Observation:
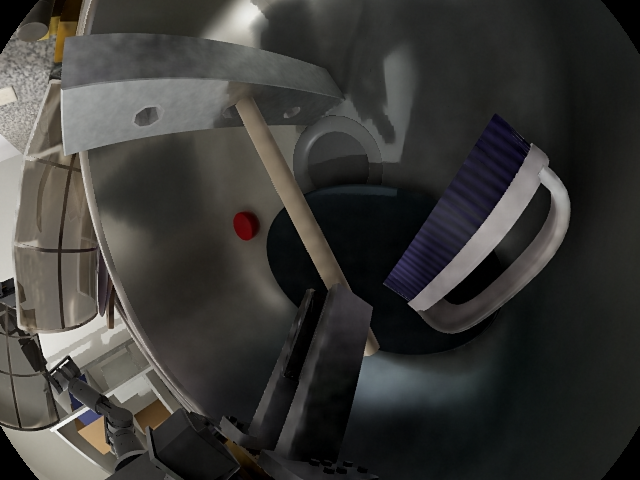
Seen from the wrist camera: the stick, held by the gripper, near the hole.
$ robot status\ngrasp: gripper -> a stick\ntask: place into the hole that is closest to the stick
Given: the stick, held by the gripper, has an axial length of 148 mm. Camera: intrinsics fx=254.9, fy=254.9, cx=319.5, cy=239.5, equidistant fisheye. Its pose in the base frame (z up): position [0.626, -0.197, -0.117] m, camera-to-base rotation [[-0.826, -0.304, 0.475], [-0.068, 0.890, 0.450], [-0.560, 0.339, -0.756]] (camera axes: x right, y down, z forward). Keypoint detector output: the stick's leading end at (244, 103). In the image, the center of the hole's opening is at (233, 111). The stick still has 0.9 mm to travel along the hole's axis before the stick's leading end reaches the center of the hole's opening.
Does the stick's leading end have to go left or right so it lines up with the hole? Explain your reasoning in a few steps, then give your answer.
Leading end at (244, 103), hole at (233, 111)
Gap along the axis ≈ 0.9 mm
Pushed straight in, it lands at (244, 101)
Its miss has a component of 13.1 px right
Scale that way ≈ 1.85 px/mm
Offset = 13.1 / 1.85 = 7.1 mm
=> left

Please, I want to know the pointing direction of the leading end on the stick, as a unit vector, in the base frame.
[0.62, -0.78, -0.01]

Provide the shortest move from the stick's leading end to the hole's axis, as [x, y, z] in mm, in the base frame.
[6.1, 4.8, 2.0]

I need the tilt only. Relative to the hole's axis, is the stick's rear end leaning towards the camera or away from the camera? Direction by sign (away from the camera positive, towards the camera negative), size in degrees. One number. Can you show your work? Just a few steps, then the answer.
If it were straight, the stick would be seen about 58° from end-on
It's seen about 58° from end-on
Its rear end leans 58 - 58 = 0°
=> 0

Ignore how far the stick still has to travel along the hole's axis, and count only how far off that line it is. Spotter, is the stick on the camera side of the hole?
Yes

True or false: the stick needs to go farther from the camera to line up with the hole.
True

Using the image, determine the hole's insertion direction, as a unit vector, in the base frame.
[0.62, -0.79, 0.00]

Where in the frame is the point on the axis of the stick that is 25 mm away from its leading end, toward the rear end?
(262, 139)

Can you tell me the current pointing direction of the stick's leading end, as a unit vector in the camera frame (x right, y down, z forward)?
[-0.45, -0.89, -0.05]

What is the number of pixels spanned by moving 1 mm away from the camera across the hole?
0.9

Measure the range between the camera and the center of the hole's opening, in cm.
14.8 cm

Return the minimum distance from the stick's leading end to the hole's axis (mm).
8.1
